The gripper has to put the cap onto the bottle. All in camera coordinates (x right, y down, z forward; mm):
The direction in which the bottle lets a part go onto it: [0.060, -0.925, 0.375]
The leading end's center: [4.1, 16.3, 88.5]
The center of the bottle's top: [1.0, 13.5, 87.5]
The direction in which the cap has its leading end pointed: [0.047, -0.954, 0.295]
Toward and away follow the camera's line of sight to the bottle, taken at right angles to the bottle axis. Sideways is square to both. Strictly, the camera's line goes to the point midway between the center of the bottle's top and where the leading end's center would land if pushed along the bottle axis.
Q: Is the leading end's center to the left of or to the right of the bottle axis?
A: Right
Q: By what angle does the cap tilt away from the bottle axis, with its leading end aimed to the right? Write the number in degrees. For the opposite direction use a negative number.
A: -1
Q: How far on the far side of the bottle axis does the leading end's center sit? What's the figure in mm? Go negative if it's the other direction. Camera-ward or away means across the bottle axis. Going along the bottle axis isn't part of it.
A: 1.9
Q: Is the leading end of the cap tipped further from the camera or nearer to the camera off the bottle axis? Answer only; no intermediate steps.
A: Nearer
